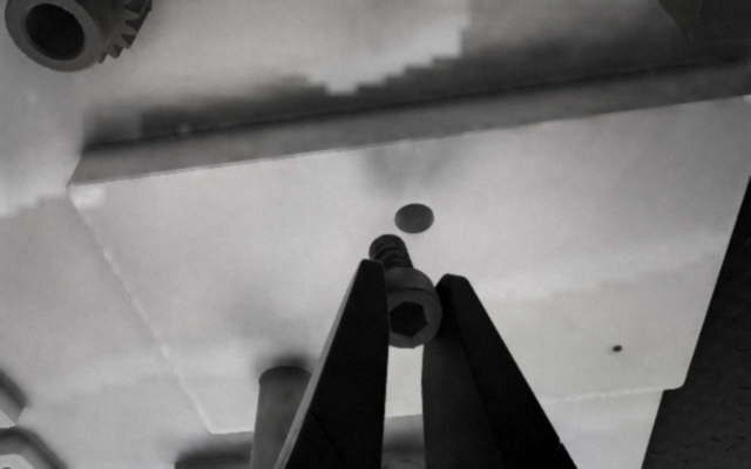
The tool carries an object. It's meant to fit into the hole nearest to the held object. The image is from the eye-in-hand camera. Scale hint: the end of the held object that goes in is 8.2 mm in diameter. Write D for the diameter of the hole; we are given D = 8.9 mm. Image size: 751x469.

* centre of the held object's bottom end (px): (387, 250)
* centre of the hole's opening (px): (414, 219)
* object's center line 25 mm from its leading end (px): (405, 309)
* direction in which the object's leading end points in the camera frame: [-0.11, -0.40, 0.91]
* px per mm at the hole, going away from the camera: 3.2
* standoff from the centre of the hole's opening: 11.8 mm
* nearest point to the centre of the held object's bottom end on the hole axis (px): (418, 254)
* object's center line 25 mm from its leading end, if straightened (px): (392, 342)
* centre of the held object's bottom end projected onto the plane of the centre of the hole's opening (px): (385, 214)
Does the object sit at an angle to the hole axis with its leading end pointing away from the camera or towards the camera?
away
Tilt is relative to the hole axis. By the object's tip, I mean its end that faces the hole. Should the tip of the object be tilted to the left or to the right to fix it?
The tip should be tilted to the right.
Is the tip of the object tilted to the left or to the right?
The tip is tilted to the left.
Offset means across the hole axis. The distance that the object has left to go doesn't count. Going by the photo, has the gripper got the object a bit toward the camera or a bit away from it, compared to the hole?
A bit toward the camera, 2.1 mm.
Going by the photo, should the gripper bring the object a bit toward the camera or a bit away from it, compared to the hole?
A bit away from the camera, 2.1 mm.
